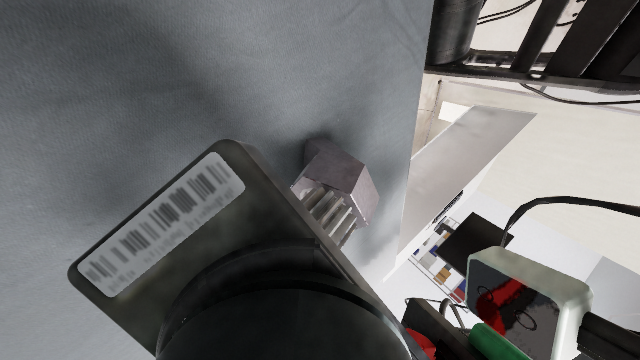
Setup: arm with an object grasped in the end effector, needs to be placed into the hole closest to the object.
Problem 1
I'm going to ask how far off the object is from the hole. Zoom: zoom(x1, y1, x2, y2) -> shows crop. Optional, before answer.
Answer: zoom(280, 120, 410, 250)
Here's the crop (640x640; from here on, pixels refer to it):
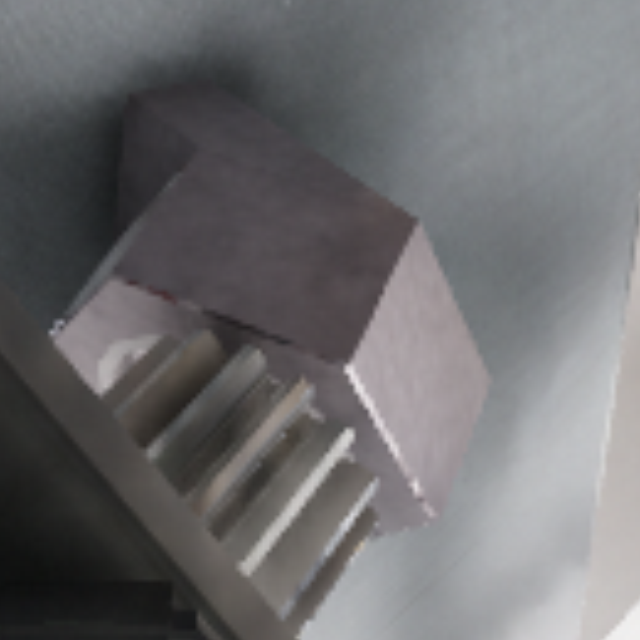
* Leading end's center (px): (255, 441)
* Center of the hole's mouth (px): (222, 433)
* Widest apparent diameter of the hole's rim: 258 px
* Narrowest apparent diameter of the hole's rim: 116 px
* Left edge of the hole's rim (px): (111, 372)
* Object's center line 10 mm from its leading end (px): (216, 487)
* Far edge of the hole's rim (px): (199, 480)
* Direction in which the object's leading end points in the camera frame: [0.60, -0.57, 0.56]
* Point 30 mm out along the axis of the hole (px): (138, 587)
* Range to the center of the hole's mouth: 16.2 cm
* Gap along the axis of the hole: 7.9 mm
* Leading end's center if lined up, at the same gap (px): (202, 471)
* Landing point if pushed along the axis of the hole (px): (276, 401)
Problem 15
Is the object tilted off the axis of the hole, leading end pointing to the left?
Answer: No
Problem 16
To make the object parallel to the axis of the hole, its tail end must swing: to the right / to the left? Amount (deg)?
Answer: 11° right
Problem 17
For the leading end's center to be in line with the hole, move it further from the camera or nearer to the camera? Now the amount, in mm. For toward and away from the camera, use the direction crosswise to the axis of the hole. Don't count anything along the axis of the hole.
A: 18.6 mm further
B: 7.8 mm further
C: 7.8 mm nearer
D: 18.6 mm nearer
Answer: A
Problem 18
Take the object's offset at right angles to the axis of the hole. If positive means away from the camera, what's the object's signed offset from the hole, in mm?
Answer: -18.6 mm
